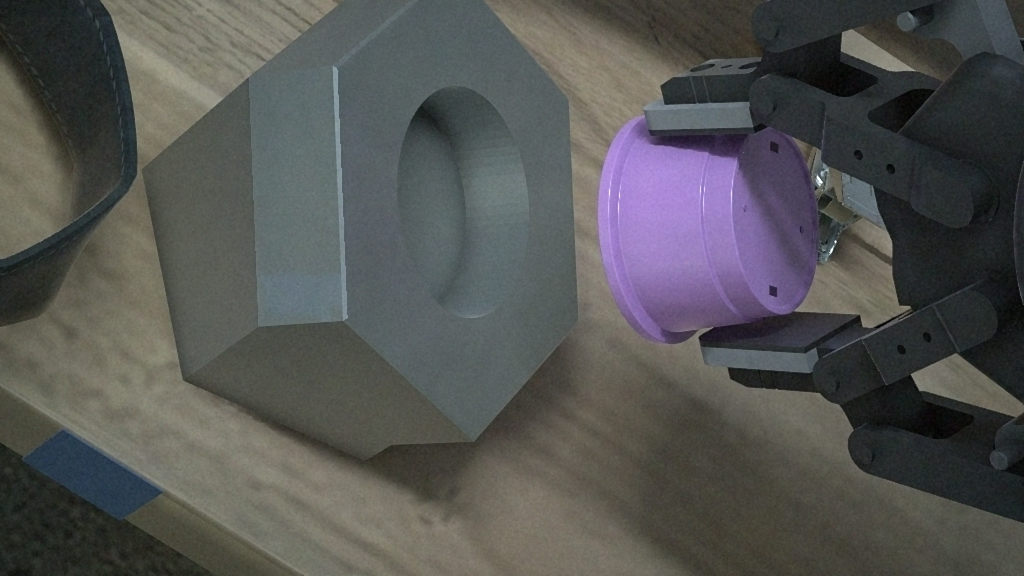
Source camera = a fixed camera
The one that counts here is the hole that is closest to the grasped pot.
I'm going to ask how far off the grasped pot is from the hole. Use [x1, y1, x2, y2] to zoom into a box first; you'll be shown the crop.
[320, 6, 890, 576]
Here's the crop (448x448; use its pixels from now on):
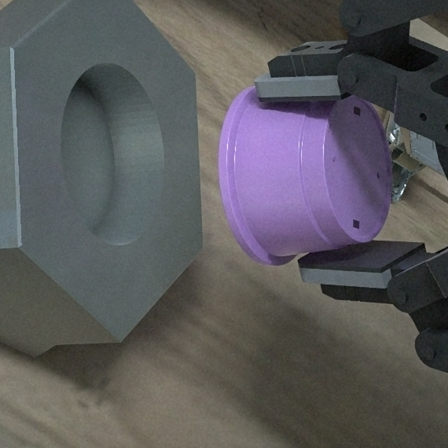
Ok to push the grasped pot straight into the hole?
No. Shift the grasped pot 11.5 mm toward the top of the picture and 11.8 mm nearer to the camera. Then guide it straight in.
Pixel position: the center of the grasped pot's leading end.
(263, 176)
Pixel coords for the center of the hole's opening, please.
(114, 154)
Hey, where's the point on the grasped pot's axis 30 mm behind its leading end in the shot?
(347, 168)
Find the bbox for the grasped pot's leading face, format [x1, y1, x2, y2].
[217, 85, 306, 266]
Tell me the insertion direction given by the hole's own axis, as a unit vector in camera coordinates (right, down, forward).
[-0.83, 0.06, 0.55]
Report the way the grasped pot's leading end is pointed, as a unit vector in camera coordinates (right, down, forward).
[-0.84, 0.07, 0.53]
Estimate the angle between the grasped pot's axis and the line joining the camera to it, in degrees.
61 deg
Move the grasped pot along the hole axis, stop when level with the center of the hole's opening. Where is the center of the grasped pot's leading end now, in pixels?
(137, 186)
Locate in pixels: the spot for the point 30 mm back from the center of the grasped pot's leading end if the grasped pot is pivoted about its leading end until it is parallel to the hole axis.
(346, 168)
